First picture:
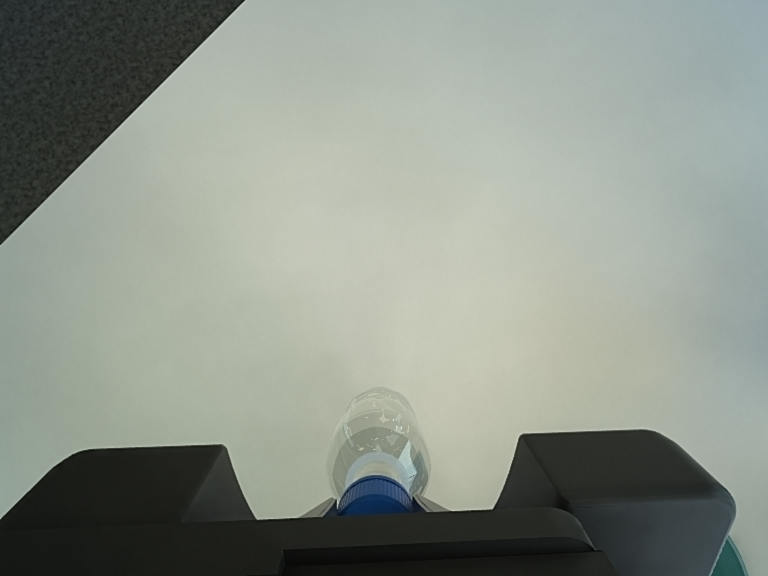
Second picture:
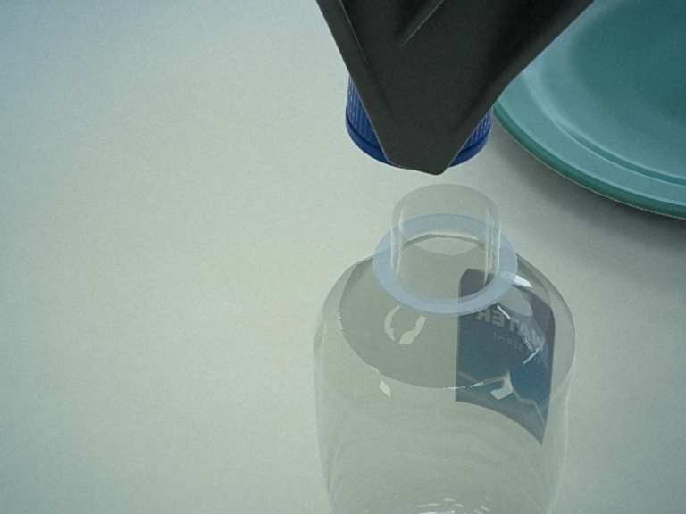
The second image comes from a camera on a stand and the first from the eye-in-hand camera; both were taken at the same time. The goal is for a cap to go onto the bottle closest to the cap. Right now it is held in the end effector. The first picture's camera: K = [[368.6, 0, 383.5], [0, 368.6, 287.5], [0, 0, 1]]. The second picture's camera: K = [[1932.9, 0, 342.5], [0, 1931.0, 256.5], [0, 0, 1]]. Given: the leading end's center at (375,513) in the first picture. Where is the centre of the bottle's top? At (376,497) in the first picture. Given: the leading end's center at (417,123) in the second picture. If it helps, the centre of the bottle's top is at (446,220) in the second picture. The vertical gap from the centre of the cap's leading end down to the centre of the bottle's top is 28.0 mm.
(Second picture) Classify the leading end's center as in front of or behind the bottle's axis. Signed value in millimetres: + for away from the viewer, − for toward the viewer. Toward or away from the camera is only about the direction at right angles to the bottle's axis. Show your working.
The second picture: leading end at (417,123), bottle at (446,220)
The first picture: leading end at (375,513), bottle at (376,497)
Let g be the gap along the axis, d the offset away from the second picture's camera, and s the offset to the right in the second picture
s ≈ -6.2 mm
In the second picture it looks 19.9 mm out along the axis: 0.73 g + 0.68 d + 0.01 s = 19.9
In the first picture it looks -0.2 mm across the axis (right is positive): 0.99 d - 0.12 s = -0.2
Solving: g = 28.2 mm, d = -1.0 mm
Answer: -1.0
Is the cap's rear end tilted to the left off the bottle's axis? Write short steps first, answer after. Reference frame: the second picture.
Leading end at (417,123)
10 mm back along its center line: (421,85)
If it were straight, that would be at (418,85)
The difference has a component of 3.4 px to the right
At about 4.93 px/mm, that's 3.4 / 4.93 = 0.7 mm
Its rear end leans asin(0.7 / 10) = 4° that way, so its leading end points to the left
Answer: No
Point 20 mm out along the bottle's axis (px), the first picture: (376,519)
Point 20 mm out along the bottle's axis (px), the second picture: (447,150)
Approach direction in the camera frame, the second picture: [0.02, 0.72, 0.70]
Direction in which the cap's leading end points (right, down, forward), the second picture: [-0.04, 0.72, 0.69]
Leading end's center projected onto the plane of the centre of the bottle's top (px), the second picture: (417,222)
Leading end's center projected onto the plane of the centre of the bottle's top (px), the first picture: (376,483)
